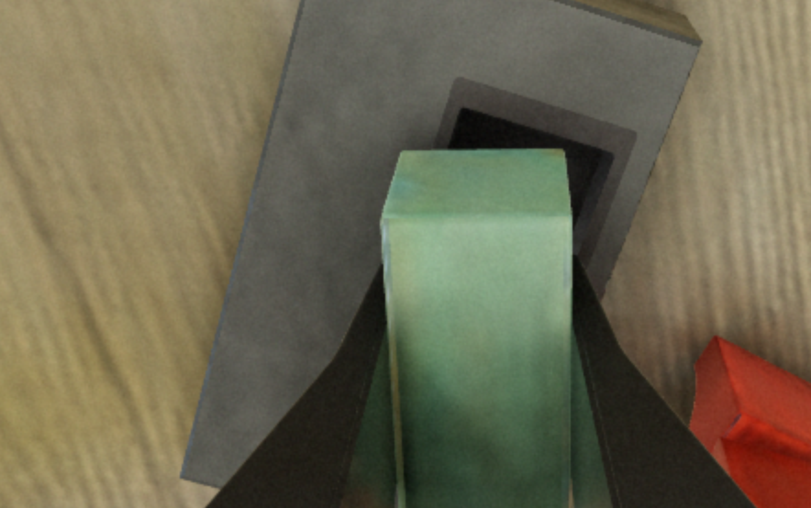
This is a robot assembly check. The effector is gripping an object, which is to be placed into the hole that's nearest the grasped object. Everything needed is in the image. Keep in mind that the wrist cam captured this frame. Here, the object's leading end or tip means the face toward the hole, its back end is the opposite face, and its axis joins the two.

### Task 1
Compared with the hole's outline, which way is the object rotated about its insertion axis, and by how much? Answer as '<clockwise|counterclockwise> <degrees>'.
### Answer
counterclockwise 18

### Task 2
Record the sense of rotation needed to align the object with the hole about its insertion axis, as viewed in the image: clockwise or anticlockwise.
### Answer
clockwise

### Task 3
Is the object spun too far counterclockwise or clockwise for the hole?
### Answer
Counterclockwise

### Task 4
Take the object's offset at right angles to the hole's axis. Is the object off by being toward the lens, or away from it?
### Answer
Away from the lens, 1.1 mm.

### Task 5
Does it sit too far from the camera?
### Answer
Yes.

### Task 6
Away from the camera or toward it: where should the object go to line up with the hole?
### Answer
Toward it
